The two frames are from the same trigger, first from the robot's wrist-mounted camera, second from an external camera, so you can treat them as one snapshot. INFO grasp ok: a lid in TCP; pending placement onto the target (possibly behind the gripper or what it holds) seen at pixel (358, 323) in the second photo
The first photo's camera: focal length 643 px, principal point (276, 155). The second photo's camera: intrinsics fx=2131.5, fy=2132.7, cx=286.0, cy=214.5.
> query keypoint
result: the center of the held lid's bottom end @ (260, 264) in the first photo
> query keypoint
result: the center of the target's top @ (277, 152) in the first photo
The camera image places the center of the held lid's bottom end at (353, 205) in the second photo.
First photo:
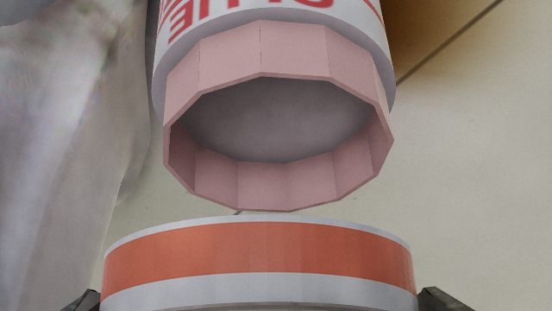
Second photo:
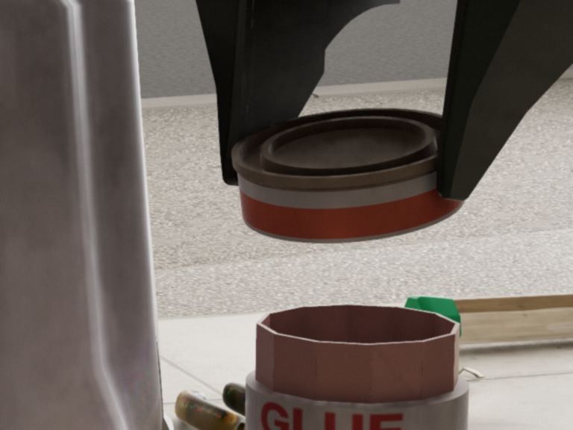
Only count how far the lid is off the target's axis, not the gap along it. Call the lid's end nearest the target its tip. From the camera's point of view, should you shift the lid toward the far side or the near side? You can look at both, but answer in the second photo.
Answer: The near side
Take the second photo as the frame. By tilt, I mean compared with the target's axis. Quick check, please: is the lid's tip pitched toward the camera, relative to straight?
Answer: No
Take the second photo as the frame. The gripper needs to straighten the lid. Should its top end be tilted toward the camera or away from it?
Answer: away
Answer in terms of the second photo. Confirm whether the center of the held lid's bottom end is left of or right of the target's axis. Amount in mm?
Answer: 2.4 mm left
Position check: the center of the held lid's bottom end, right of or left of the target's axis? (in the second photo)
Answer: Left
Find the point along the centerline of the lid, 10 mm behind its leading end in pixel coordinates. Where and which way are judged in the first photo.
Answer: (260, 309)
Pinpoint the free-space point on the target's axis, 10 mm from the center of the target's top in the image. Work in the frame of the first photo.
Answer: (278, 184)
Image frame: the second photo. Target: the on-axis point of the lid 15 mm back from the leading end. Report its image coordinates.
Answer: (348, 157)
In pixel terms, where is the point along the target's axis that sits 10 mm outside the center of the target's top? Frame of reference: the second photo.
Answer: (359, 290)
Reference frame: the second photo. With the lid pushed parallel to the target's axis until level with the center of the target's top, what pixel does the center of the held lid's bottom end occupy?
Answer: (350, 318)
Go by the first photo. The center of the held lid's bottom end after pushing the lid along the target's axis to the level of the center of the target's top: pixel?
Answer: (256, 142)
